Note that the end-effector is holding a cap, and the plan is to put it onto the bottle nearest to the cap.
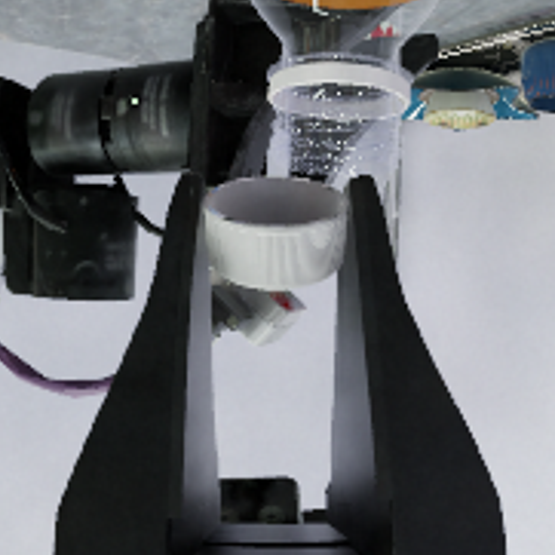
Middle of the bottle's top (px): [337, 167]
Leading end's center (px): [276, 199]
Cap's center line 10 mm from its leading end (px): [275, 242]
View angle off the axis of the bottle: 81°
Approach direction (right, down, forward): [0.05, -0.99, 0.09]
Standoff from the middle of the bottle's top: 7.0 mm
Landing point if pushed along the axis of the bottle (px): [278, 165]

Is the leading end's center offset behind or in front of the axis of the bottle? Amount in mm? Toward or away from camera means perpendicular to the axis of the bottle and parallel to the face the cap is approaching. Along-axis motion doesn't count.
Unclear from this view: probably between 10.0 mm in front and 6.0 mm behind. I'd look again from closer, or from another side.

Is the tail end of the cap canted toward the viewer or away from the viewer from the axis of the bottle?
Away

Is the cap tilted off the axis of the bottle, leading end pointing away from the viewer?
No
